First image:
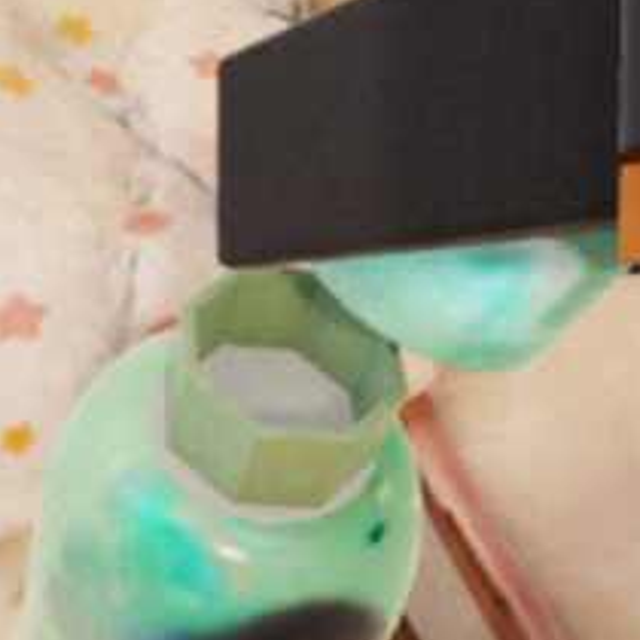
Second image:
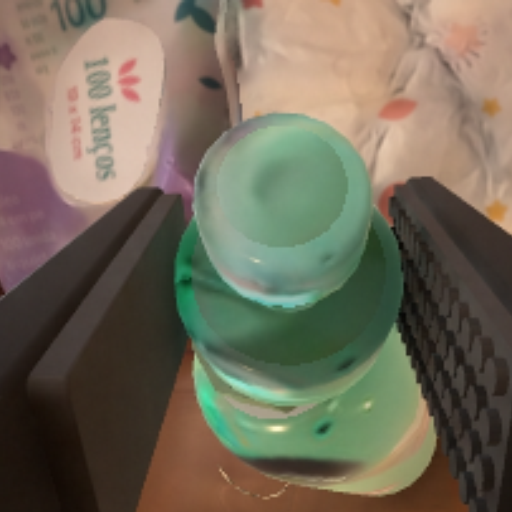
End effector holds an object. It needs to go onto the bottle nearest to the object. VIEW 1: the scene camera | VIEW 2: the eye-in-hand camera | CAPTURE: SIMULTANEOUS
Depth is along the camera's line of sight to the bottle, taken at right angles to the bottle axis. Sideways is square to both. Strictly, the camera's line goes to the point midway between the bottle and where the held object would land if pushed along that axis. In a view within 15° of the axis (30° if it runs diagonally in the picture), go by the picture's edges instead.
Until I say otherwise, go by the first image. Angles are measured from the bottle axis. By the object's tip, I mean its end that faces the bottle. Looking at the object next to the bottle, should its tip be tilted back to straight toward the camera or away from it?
Its tip should be tilted back away from the camera.
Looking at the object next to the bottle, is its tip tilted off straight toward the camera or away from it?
Its tip is tilted off toward the camera.
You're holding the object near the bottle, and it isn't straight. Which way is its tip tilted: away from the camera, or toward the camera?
toward
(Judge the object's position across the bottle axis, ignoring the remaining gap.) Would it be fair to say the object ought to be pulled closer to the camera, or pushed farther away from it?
pulled
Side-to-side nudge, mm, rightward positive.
-8.9 mm
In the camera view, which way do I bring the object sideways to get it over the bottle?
To the left
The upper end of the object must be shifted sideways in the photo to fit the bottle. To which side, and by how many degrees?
Left, 11.1°
